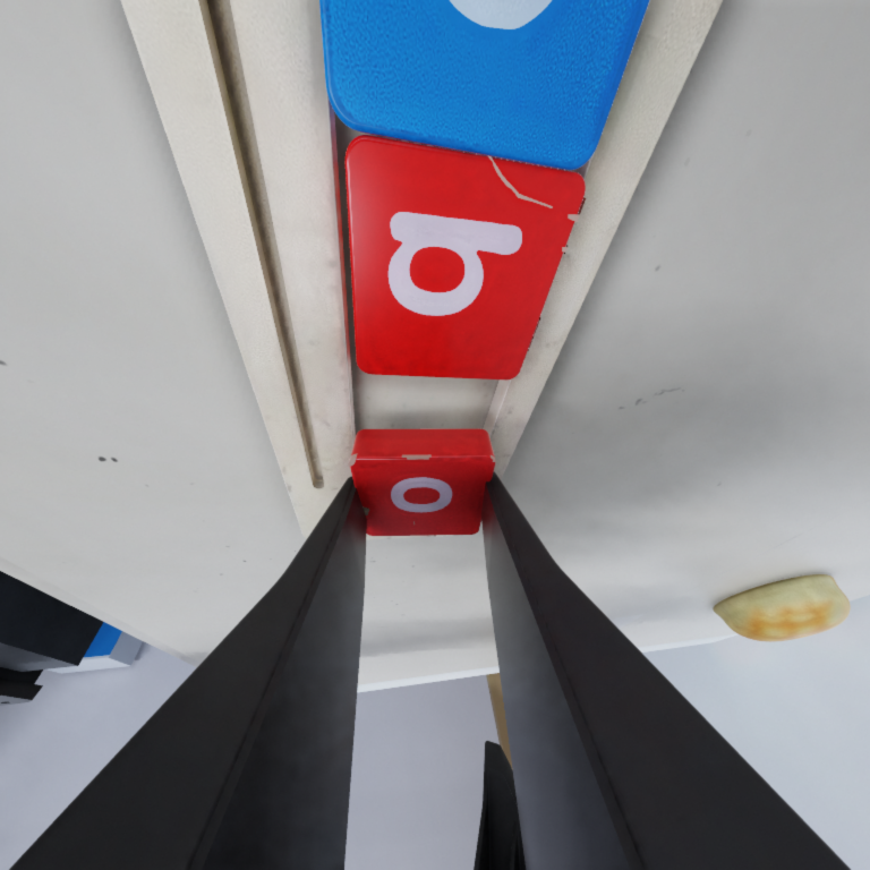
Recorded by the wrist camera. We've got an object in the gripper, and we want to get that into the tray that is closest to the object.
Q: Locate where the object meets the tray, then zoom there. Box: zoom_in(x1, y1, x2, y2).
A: zoom_in(260, 230, 670, 640)
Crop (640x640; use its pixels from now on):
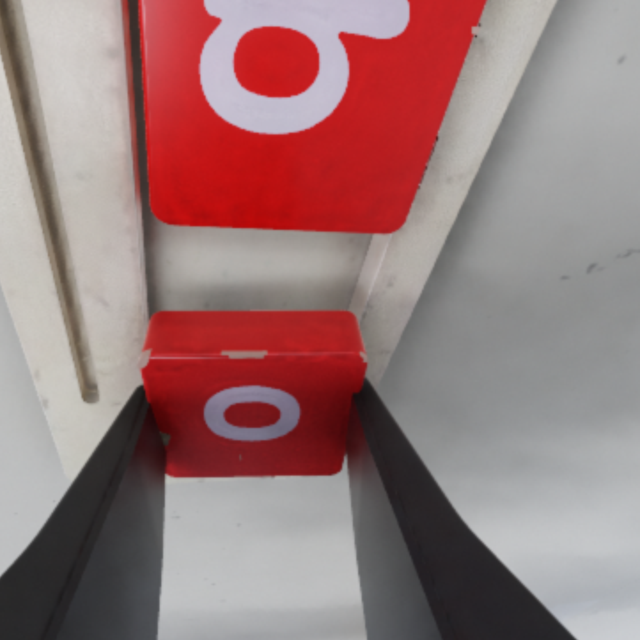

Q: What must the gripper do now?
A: Swing the object's back end 5.0° to the right and 2.6° away from the viewer, pivoting on its leading end. Twist it 5.8° clockwise, as seen from its back end. Shift the object 1.6 mm away from the viewer. Then slide it straight in.

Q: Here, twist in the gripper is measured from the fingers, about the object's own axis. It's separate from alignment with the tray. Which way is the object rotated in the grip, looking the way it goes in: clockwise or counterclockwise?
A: clockwise

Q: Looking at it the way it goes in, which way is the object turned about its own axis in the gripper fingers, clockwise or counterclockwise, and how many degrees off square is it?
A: 3.4° clockwise

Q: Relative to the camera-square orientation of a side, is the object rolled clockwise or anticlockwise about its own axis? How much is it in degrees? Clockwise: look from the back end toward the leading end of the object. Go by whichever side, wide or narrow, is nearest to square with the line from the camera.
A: Clockwise, 0.5°

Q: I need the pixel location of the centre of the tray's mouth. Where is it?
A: (248, 373)

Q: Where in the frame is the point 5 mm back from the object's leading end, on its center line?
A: (253, 403)

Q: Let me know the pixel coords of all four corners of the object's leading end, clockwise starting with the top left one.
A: (146, 308), (359, 309), (334, 432), (170, 434)

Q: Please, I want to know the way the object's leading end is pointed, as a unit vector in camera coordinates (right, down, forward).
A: [-0.04, -0.67, 0.74]

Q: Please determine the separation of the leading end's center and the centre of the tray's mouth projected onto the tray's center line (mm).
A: 2.8 mm

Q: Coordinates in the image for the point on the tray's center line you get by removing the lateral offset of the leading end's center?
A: (249, 385)

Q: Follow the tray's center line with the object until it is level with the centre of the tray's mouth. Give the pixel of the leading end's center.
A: (251, 366)

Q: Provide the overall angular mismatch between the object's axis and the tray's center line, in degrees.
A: 5.7°

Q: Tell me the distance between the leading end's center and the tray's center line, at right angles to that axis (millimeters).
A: 1.8 mm
